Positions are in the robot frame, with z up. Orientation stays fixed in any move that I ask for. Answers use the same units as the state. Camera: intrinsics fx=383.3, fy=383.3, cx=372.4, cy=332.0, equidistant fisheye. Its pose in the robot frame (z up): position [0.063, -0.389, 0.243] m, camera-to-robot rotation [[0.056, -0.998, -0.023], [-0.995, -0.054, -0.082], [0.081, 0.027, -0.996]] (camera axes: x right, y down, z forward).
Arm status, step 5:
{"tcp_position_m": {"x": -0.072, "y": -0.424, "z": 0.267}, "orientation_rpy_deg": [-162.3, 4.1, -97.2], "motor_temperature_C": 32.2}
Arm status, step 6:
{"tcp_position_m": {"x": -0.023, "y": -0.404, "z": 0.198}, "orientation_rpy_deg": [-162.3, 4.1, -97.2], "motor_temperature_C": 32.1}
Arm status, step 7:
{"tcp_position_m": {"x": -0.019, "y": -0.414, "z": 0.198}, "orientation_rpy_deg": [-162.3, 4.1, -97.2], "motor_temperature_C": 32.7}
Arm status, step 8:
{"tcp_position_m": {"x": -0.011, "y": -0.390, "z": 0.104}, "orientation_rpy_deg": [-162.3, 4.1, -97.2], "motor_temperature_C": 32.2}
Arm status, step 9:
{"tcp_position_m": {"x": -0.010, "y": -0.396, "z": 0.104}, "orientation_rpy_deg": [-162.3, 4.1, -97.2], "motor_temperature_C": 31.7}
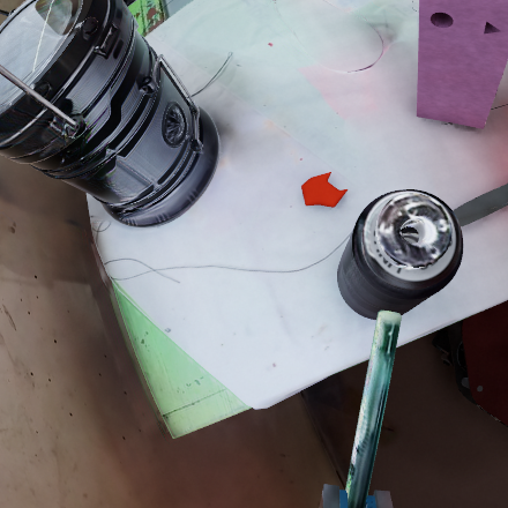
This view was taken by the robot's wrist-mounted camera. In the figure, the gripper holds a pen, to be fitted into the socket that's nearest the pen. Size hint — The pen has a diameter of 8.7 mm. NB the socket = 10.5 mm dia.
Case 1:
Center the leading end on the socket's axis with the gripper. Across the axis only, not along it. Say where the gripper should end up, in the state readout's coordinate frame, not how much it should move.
{"x": -0.010, "y": -0.395, "z": 0.107}
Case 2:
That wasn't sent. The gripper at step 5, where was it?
{"x": -0.072, "y": -0.424, "z": 0.267}
